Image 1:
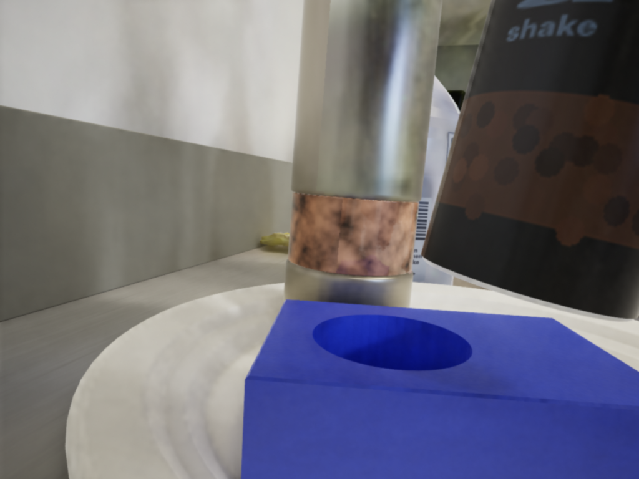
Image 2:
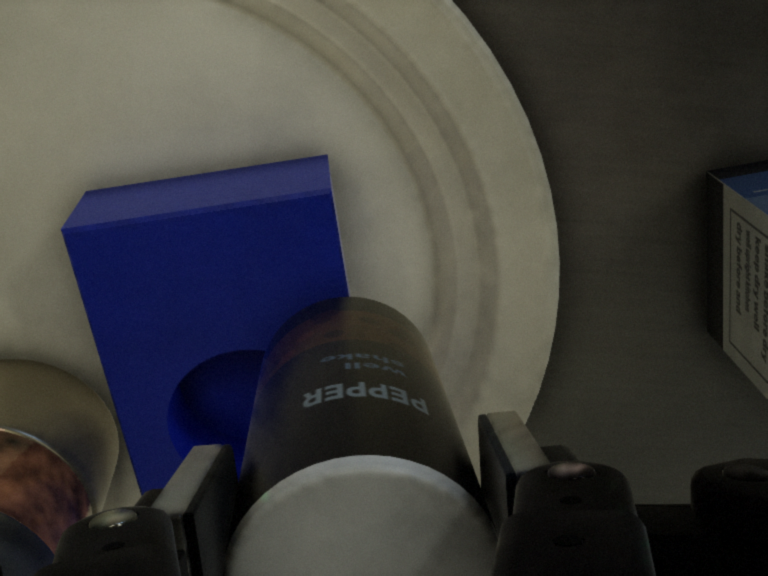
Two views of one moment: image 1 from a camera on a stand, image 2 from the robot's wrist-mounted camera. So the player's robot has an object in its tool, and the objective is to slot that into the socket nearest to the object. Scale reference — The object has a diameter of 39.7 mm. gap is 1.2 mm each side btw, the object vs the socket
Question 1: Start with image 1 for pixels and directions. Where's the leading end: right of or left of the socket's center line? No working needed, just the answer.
right
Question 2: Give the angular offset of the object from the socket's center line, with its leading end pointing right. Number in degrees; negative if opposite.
-10
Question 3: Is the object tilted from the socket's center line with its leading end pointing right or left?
left
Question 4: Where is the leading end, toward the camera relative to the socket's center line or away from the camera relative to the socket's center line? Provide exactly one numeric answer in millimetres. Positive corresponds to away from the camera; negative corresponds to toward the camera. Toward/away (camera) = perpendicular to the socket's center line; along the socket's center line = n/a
-21.6
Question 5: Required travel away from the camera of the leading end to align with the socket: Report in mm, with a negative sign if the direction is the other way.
21.6
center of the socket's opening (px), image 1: (390, 337)
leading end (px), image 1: (518, 285)
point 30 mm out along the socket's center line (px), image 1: (399, 227)
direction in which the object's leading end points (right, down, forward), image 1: [-0.23, 0.96, 0.13]
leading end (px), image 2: (347, 379)
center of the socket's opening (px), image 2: (250, 421)
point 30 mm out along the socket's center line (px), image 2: (244, 493)
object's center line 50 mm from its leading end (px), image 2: (355, 477)
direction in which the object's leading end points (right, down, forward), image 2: [-0.07, -0.25, 0.97]
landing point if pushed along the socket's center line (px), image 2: (343, 334)
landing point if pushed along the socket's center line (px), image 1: (505, 390)
